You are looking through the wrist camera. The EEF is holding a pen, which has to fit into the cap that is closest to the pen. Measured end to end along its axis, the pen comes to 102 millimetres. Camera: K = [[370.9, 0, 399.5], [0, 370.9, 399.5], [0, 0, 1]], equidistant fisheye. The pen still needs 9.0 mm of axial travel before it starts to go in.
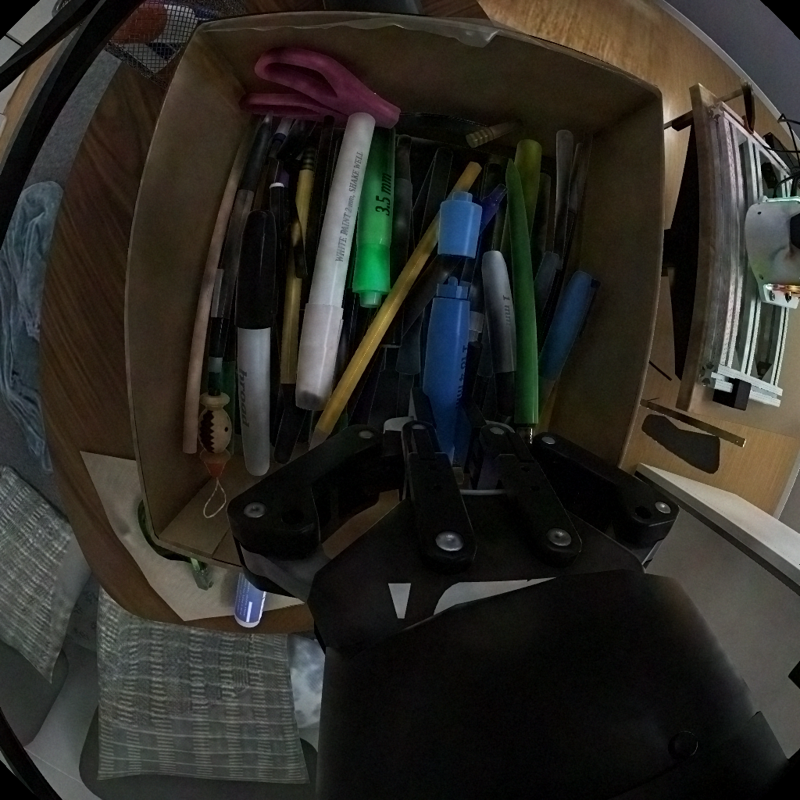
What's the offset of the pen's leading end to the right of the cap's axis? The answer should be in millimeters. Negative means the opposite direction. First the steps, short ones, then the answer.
Leading end at (453, 276), cap at (456, 255)
Gap along the axis ≈ 9.0 mm
Pushed straight in, it lands at (455, 255)
Its miss has a component of 0.6 px to the left
Scale that way ≈ 2.39 px/mm
Offset = 0.6 / 2.39 = 0.3 mm
Answer: -0.3
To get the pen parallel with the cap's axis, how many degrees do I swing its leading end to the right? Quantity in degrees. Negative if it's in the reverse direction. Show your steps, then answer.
Leading end at (453, 276)
50 mm back along its center line: (442, 390)
If it were straight, that would be at (440, 389)
The difference has a component of 2.4 px to the right
At about 2.24 px/mm, that's 2.4 / 2.24 = 1.1 mm
Its back end leans asin(1.1 / 50) = 1° that way, so its leading end points to the left
Answer: 1
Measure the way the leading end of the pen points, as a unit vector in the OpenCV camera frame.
[0.07, -0.95, -0.32]
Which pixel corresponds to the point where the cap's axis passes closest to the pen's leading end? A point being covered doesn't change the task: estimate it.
(454, 276)
